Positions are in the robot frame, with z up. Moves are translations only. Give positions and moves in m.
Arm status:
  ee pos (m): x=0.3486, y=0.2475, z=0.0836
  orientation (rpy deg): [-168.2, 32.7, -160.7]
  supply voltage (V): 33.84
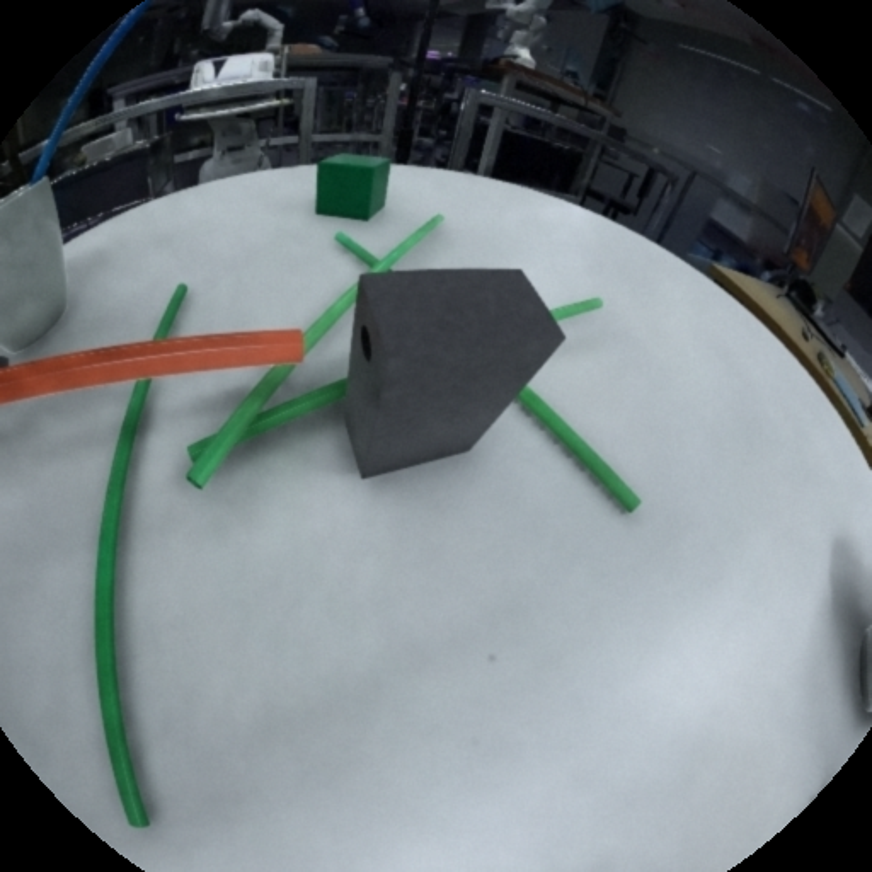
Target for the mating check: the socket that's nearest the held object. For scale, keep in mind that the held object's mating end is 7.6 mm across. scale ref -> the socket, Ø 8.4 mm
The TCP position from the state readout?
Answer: x=0.3486, y=0.2475, z=0.0836
